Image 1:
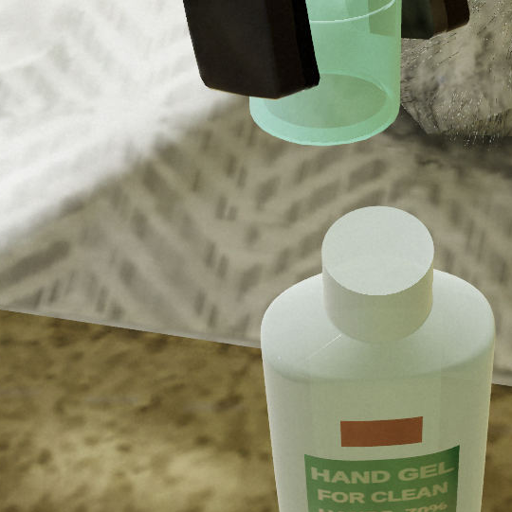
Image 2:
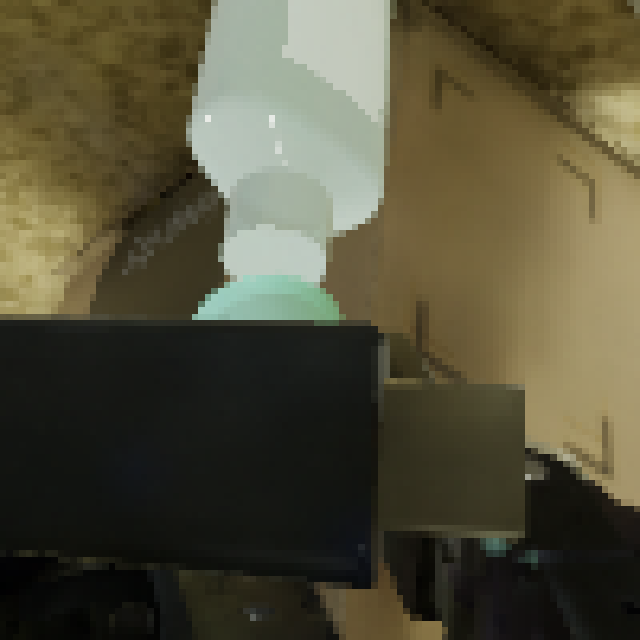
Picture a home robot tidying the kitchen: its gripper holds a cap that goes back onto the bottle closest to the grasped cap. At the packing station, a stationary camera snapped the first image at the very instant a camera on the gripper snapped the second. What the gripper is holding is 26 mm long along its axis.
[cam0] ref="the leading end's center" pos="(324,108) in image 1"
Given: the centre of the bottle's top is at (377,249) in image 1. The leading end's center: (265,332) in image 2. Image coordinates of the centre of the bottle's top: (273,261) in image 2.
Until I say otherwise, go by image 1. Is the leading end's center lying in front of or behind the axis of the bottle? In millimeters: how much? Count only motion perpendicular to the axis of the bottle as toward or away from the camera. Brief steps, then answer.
Image 1: leading end at (324,108), bottle at (377,249)
Image 2: leading end at (265,332), bottle at (273,261)
Let g be the gap along the axis, d the offset away from image 1's camera, and s the offset to the right in image 1
s ≈ -7.4 mm
In image 1 it looks 21.4 mm out along the axis: 0.6 g + 0.8 d + 0.01 s = 21.4
In image 2 it looks 10.6 mm out along the axis: 0.78 g - 0.49 d + 0.39 s = 10.6
Solving: g = 23.2 mm, d = 9.4 mm
Answer: 9.4 mm behind

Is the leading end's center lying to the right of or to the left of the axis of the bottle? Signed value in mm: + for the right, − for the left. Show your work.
Leading end at (324,108), bottle at (377,249)
Gap along the axis ≈ 23.2 mm
Pushed straight on, it lands at (329,203)
Its miss has a component of 46.8 px to the left
Scale that way ≈ 6.35 px/mm
Offset = 46.8 / 6.35 = 7.4 mm
Answer: -7.4

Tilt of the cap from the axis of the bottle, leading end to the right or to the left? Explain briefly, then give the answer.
Leading end at (324,108)
10 mm back along its center line: (324,50)
If it were straight, that would be at (322,63)
The difference has a component of 2.0 px to the right
At about 6.81 px/mm, that's 2.0 / 6.81 = 0.3 mm
Its tail end leans asin(0.3 / 10) = 2° that way, so its leading end points to the left
Answer: Left

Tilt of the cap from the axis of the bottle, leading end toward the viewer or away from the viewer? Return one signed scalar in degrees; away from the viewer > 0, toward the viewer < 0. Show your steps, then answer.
If it were straight, the cap would be seen about 41° from end-on
It's seen about 59° from end-on
Its tail end leans 59 - 41 = 18° away from the viewer, so its leading end points toward the viewer
Answer: -18
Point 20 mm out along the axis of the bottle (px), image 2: (260,359)
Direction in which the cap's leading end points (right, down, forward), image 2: [0.00, -0.57, 0.82]
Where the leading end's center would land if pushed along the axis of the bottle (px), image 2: (280,214)
